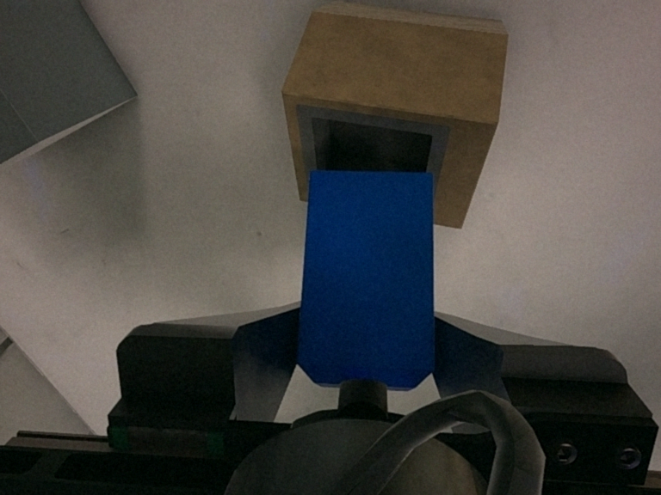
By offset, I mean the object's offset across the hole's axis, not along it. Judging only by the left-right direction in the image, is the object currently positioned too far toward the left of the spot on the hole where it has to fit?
No
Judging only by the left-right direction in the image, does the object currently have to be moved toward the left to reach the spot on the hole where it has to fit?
Yes
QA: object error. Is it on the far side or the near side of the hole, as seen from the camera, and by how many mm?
Far side, 4.2 mm
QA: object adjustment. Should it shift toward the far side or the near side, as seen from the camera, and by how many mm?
Near side, 4.2 mm
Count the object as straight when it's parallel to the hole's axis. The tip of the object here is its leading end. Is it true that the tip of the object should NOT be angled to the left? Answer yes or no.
yes
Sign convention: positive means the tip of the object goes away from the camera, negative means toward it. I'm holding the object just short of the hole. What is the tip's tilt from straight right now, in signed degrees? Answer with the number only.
-10.4
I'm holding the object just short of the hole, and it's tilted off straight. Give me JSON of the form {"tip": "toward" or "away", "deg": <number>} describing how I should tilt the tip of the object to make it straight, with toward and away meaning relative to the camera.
{"tip": "away", "deg": 10.4}
